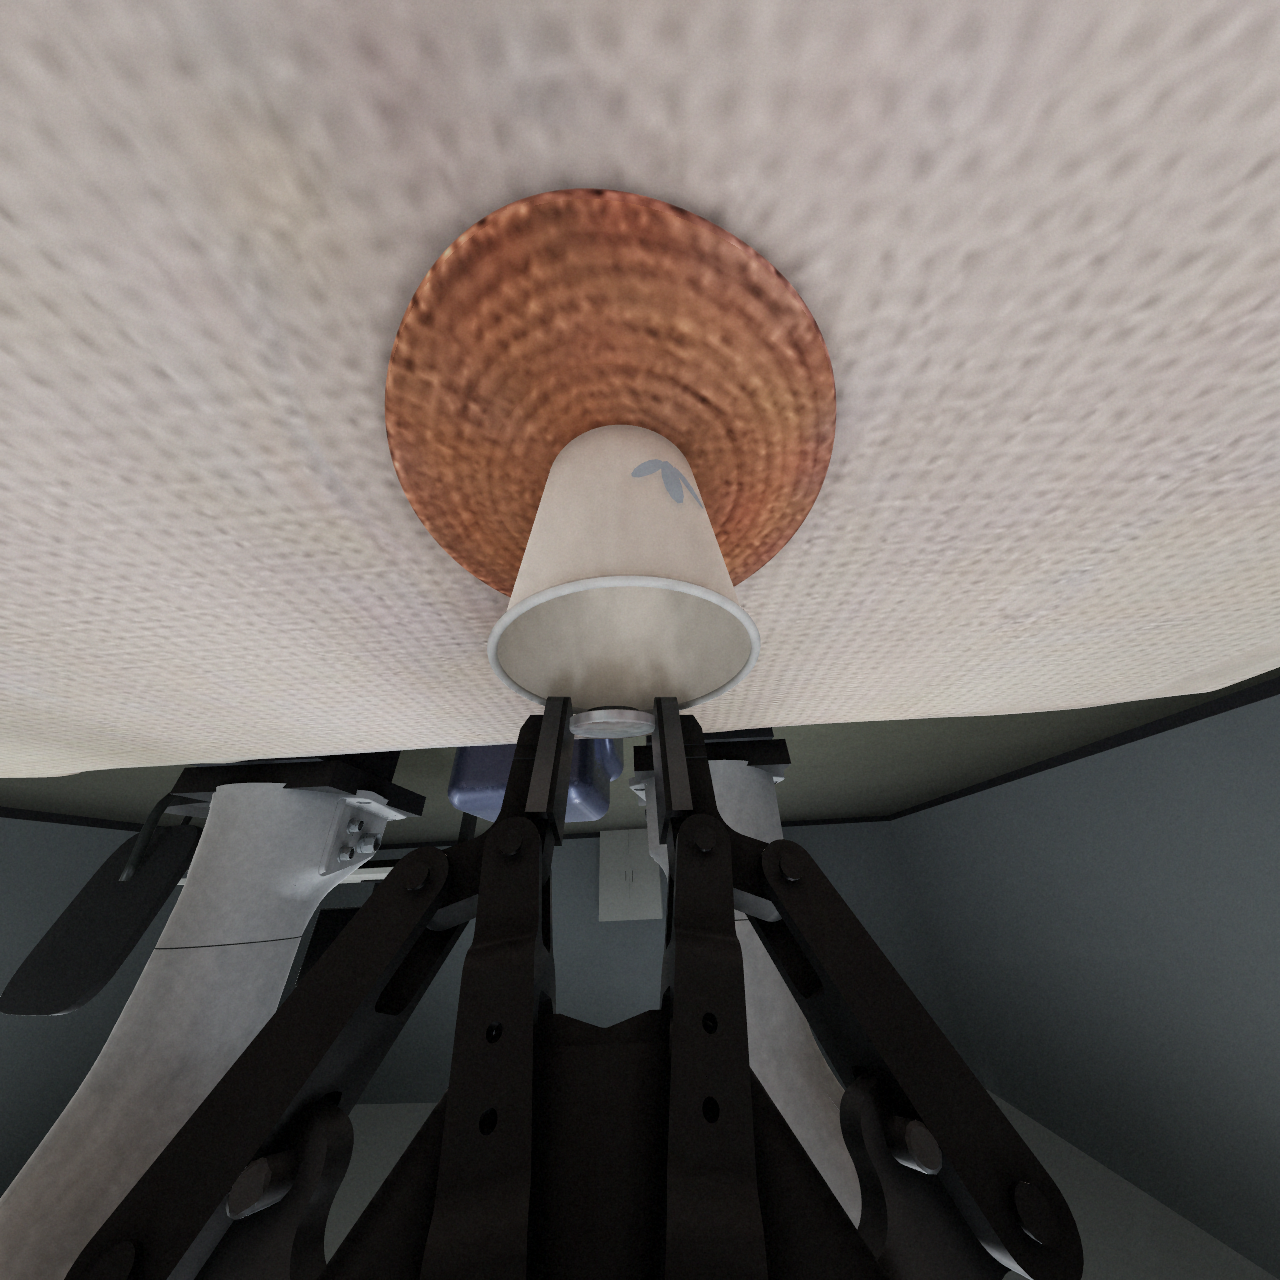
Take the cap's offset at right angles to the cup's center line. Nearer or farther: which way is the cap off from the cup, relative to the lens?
Farther
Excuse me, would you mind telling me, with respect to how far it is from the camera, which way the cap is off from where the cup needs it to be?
Too far from the camera
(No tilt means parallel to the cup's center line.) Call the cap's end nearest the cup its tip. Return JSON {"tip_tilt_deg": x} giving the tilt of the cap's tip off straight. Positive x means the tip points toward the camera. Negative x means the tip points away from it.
{"tip_tilt_deg": 9.4}
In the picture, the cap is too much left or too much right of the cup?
Too much left
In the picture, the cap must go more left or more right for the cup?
More right
